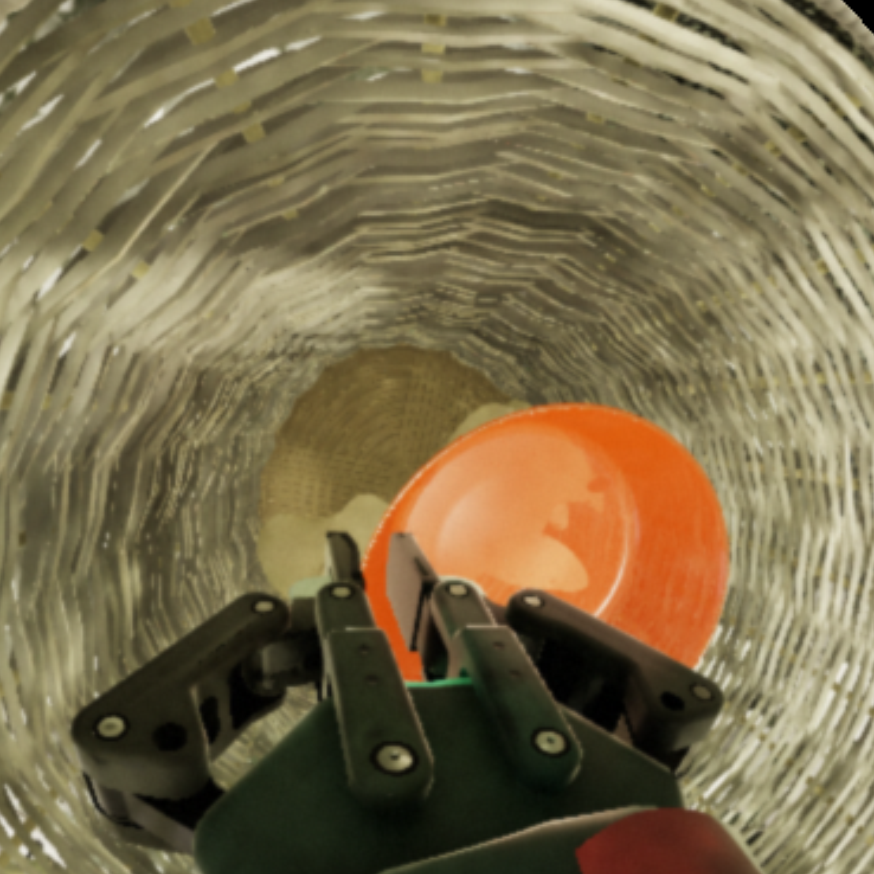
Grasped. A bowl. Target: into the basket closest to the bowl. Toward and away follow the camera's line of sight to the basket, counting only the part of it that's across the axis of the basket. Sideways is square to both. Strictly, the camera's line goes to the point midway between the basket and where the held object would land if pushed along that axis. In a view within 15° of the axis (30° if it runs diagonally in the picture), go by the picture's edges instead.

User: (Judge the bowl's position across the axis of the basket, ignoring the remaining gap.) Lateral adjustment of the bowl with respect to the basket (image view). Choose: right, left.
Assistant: Left
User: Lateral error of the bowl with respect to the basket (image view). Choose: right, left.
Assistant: Right
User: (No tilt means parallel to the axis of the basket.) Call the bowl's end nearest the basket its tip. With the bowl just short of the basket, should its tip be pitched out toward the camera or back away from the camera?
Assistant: Back away from the camera
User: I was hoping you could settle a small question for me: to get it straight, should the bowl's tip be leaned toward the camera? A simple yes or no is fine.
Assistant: No
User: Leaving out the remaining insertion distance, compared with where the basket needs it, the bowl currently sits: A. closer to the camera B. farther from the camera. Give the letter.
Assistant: A
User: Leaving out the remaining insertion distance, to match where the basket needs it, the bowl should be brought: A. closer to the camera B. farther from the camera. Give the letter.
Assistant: B
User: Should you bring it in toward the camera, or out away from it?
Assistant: Out away from it
